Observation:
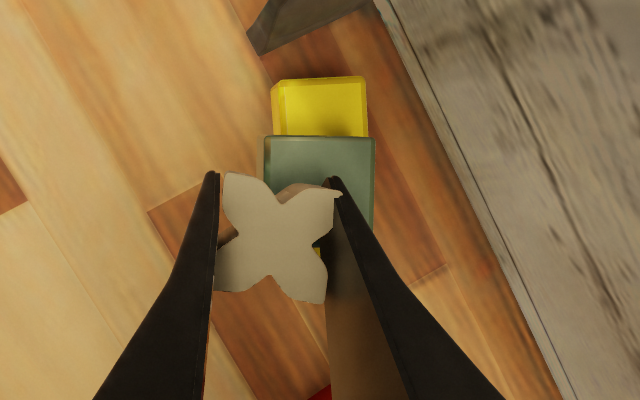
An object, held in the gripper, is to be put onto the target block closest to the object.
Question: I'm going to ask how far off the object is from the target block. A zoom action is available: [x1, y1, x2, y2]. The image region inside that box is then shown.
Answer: [10, 10, 390, 390]
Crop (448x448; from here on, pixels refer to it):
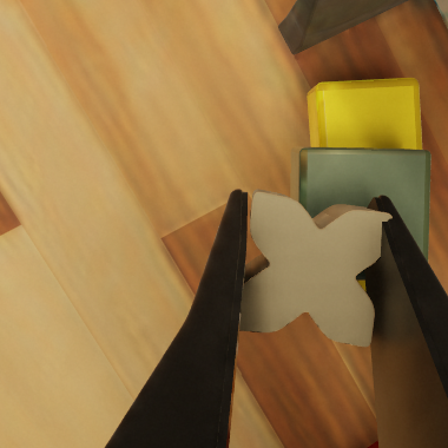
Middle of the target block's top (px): (366, 215)
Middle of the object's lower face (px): (302, 255)
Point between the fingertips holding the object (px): (303, 200)
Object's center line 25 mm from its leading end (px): (313, 271)
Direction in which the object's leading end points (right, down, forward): [-0.17, -0.07, 0.98]
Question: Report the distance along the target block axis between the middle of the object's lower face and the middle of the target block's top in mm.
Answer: Unclear when looking along the axis: probably 2 to 18 mm. A side view would help.
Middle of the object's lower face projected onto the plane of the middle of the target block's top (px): (301, 251)
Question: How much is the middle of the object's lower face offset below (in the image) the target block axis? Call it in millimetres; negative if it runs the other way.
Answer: 8
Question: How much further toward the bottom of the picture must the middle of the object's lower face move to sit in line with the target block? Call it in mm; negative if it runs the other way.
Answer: -8
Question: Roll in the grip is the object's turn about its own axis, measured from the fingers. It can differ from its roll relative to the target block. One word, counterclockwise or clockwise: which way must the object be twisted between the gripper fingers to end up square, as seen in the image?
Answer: counterclockwise
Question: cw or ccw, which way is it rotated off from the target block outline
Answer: cw
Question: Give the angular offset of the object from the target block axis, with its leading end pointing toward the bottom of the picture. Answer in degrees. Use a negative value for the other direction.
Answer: 3
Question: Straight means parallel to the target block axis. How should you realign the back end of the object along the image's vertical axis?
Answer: Tilt it down
